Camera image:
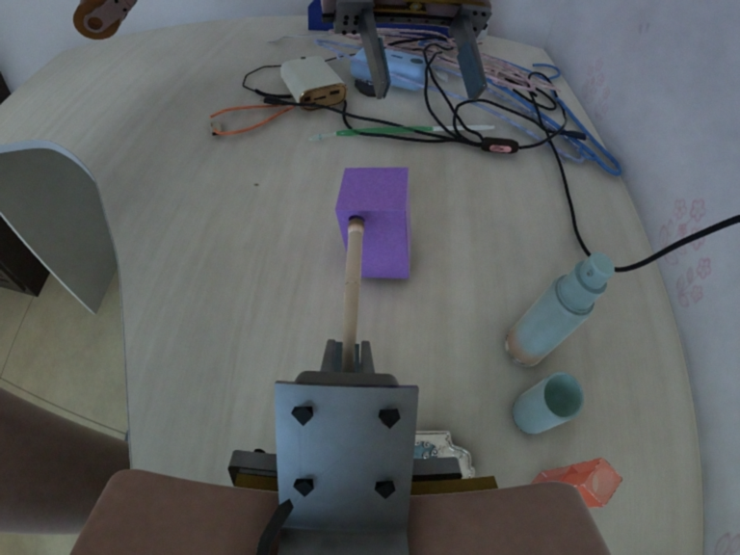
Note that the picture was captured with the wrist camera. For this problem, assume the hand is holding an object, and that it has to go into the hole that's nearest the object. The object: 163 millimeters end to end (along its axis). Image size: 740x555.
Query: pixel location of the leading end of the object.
[356, 220]
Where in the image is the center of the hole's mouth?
[356, 219]
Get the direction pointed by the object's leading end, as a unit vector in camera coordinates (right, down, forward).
[0.02, -0.80, 0.60]
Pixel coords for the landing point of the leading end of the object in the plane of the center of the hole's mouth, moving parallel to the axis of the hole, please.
[357, 213]
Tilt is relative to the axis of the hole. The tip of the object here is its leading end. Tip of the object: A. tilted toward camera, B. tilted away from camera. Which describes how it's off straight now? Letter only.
B
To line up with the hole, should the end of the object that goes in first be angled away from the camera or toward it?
toward
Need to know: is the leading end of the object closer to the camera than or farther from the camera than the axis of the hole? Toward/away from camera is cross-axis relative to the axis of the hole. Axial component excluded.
Closer
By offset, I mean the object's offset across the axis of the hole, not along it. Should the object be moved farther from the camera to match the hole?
Yes
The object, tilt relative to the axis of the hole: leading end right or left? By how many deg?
4° left
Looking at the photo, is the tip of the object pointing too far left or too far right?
It's pointing too far left.
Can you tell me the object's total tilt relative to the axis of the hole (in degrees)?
6
